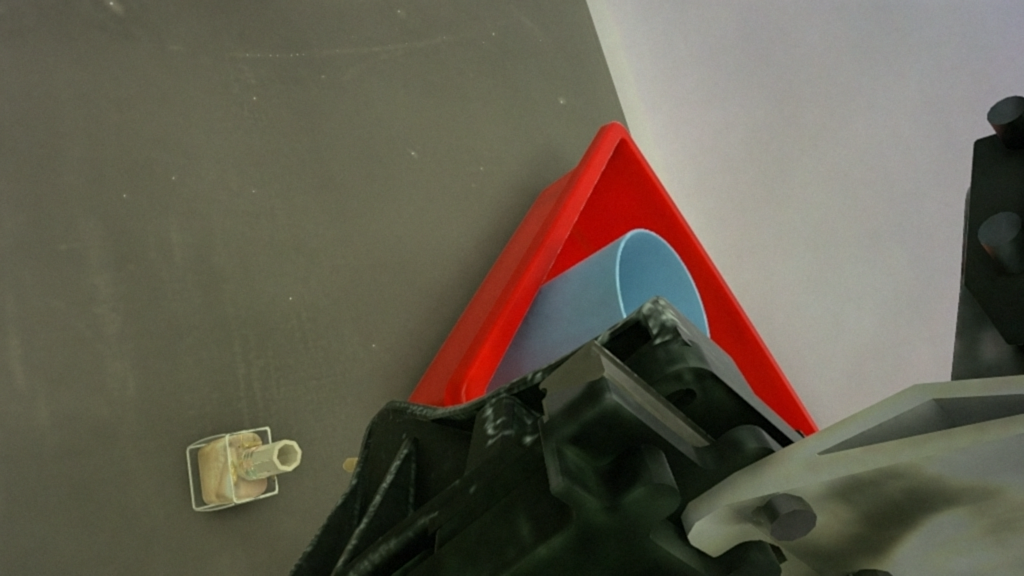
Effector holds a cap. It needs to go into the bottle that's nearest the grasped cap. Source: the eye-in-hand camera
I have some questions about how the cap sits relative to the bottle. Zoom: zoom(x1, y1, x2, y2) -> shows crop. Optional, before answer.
zoom(230, 400, 360, 530)
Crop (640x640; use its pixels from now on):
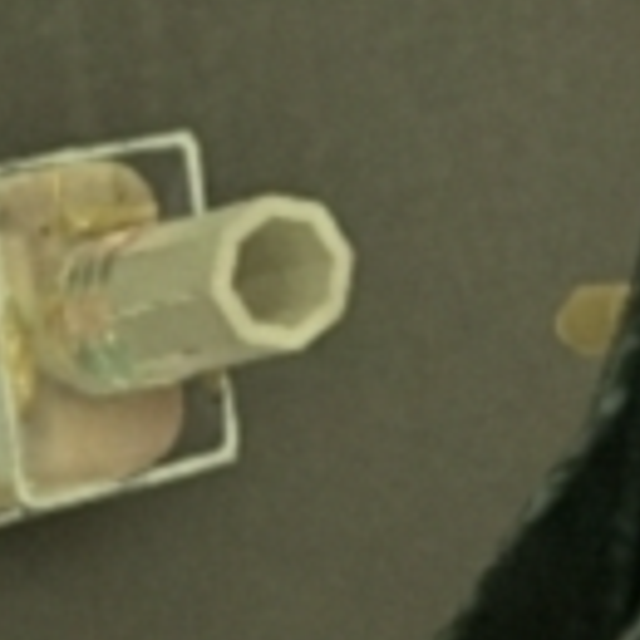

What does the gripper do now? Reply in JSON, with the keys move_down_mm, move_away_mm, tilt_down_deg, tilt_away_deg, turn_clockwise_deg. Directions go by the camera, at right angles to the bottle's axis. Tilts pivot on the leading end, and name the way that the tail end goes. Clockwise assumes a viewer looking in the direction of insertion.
{"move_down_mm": -8.1, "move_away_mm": -7.3, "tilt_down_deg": 1, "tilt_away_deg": 6, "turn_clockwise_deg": 0}

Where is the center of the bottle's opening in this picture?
(283, 272)

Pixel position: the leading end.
(569, 325)

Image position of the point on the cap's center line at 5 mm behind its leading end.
(602, 318)

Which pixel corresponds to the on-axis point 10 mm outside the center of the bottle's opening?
(354, 254)

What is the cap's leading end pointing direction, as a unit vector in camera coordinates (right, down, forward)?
[-0.65, 0.30, 0.70]
